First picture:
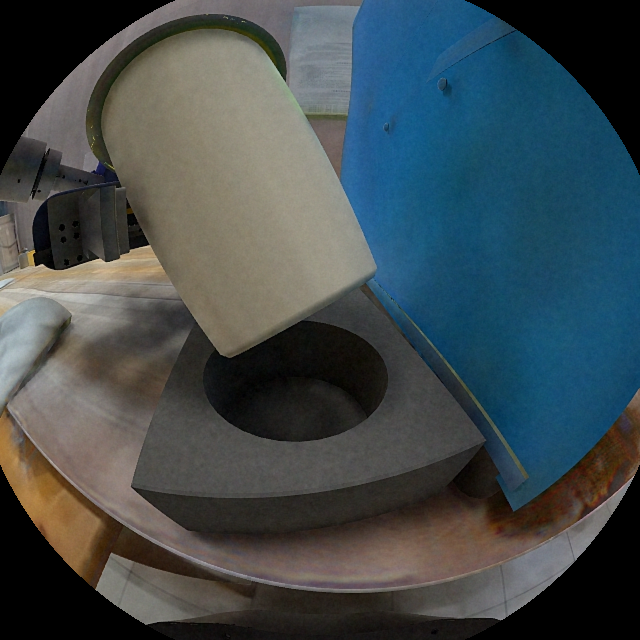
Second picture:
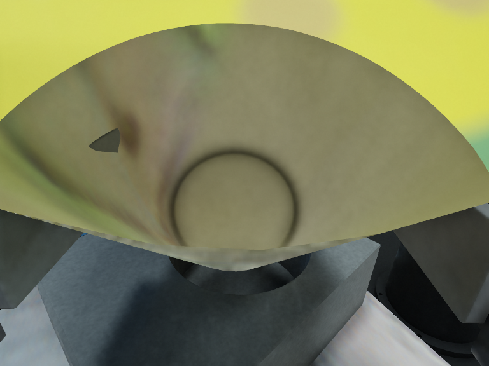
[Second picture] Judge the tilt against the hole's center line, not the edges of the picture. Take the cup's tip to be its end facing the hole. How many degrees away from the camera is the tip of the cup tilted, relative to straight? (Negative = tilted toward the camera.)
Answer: 38°

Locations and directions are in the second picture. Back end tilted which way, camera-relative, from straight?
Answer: Toward the camera.

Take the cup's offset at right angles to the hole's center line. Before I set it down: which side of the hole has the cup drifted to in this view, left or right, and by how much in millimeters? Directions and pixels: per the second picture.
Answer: Left, 2.8 millimeters

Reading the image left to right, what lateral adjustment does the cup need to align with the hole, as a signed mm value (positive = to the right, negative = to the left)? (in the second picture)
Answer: +2.8 mm

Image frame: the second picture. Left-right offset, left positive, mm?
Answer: 2.8 mm
